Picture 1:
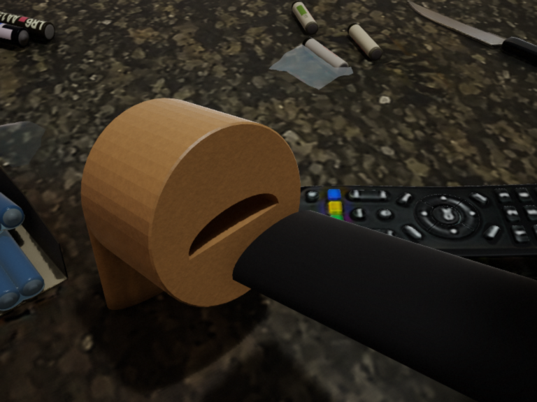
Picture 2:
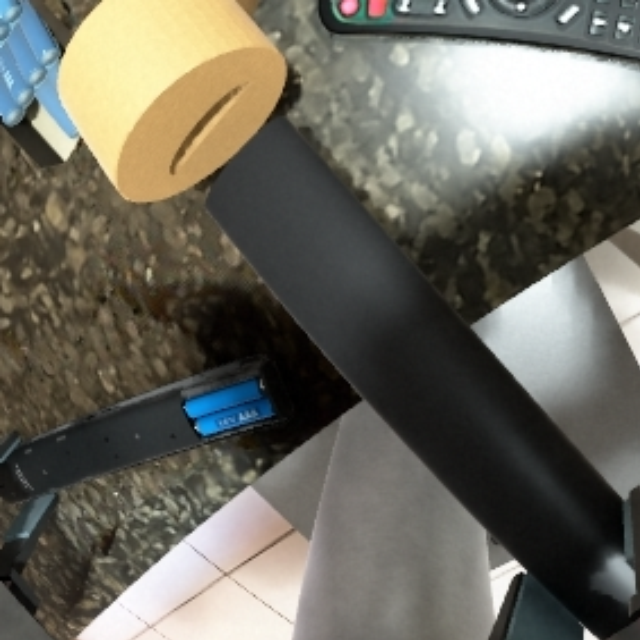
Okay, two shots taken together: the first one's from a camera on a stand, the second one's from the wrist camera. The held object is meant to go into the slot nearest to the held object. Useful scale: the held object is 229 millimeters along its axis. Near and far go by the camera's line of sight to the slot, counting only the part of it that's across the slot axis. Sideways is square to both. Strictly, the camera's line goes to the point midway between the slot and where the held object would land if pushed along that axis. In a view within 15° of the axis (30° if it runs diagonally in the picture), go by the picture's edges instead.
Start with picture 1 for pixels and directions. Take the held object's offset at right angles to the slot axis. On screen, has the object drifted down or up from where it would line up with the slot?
Up

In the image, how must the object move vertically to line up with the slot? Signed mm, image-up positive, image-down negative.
-0.7 mm

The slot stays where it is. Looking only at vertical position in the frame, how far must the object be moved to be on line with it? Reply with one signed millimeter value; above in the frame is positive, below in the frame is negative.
-0.7 mm

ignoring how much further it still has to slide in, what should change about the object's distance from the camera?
make it closer

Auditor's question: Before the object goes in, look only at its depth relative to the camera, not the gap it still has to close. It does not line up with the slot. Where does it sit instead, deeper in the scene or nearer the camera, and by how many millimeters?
Deeper in the scene, 1.5 mm

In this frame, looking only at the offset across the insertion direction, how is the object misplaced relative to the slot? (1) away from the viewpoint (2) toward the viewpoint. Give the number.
1

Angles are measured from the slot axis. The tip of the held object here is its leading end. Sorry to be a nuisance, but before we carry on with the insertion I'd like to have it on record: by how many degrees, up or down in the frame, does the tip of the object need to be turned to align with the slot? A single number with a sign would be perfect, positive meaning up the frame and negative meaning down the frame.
+5°

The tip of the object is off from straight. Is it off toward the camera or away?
away
